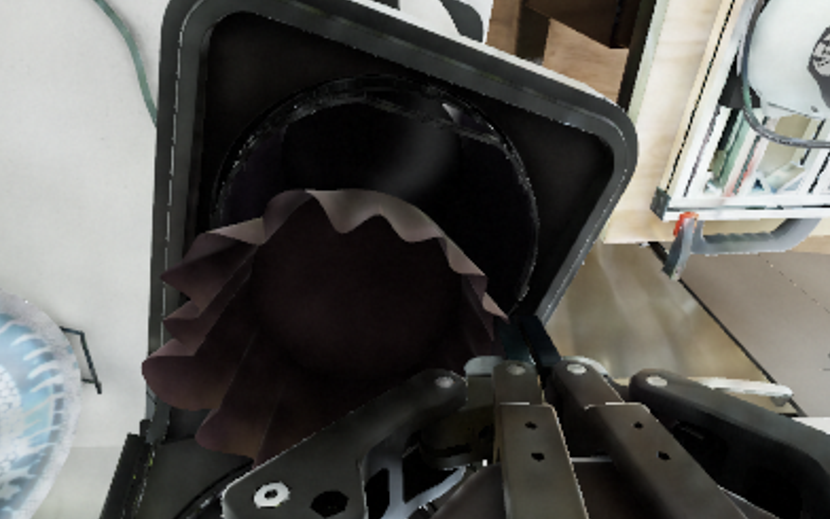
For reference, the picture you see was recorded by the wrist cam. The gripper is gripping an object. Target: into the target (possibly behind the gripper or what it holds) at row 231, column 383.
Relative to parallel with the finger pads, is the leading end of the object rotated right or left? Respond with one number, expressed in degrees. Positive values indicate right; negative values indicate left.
-4
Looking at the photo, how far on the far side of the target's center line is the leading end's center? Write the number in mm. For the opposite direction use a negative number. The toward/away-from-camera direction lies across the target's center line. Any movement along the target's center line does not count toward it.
17
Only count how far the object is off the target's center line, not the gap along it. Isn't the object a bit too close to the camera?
No
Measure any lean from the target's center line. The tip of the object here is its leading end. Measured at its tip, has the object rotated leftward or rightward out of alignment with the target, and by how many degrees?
Rightward, 2°
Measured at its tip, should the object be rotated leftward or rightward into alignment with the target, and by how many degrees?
Leftward, 2°
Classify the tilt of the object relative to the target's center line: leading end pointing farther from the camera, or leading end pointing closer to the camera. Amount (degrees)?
13° farther
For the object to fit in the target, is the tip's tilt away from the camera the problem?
Yes
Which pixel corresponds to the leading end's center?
(358, 292)
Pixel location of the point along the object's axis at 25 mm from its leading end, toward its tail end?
(355, 318)
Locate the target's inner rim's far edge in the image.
(386, 341)
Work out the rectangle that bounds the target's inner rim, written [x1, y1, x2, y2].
[226, 75, 527, 341]
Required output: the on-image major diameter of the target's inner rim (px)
303
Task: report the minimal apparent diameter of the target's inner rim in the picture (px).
264
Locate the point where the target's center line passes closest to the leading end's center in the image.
(385, 258)
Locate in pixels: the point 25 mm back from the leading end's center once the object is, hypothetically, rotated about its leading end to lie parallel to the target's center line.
(359, 330)
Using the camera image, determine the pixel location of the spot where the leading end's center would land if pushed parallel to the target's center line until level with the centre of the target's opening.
(358, 263)
